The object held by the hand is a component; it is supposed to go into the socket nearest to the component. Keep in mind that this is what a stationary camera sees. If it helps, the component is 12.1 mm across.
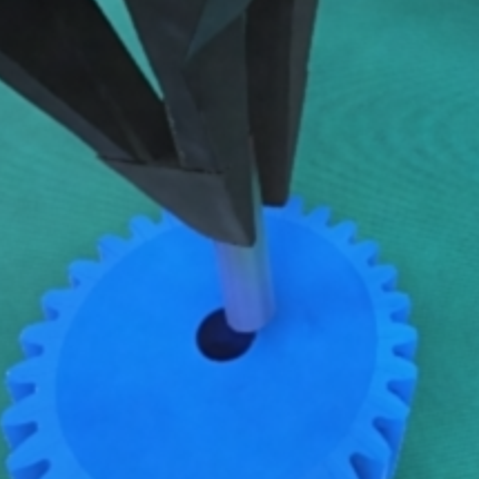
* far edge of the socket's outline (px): (226, 307)
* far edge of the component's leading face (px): (250, 294)
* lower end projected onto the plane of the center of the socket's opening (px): (251, 326)
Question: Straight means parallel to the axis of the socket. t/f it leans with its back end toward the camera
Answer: false
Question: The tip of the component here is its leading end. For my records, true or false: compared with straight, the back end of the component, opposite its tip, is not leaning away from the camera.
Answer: False
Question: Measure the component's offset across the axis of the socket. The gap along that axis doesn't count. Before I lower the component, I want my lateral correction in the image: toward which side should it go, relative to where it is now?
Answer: The left.
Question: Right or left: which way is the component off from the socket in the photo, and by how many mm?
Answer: Right, 6.1 mm
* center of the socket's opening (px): (226, 332)
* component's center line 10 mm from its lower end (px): (246, 282)
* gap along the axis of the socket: 5.9 mm
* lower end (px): (251, 312)
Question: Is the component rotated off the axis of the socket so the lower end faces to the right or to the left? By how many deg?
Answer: 6 degrees right
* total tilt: 11 degrees
